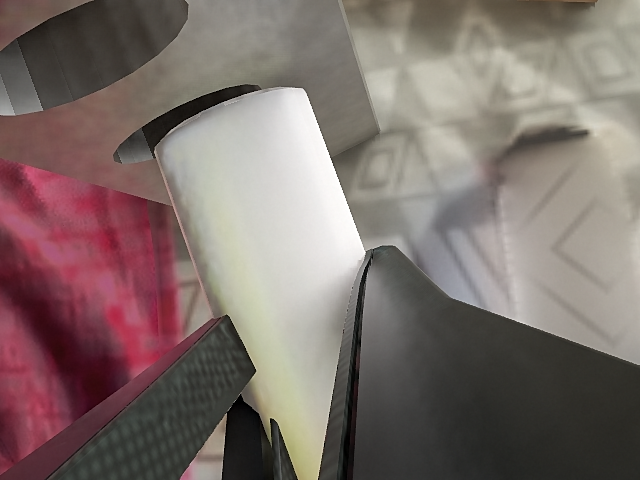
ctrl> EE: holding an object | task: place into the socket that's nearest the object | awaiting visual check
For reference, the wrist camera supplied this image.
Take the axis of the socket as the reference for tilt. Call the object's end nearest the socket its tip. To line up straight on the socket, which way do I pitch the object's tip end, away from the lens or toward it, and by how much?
Away from the lens, 4.9°

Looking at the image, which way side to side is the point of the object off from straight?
Right

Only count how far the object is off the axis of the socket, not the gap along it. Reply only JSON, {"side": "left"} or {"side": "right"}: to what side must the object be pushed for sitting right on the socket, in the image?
{"side": "left"}

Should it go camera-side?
No.

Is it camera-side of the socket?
Yes.
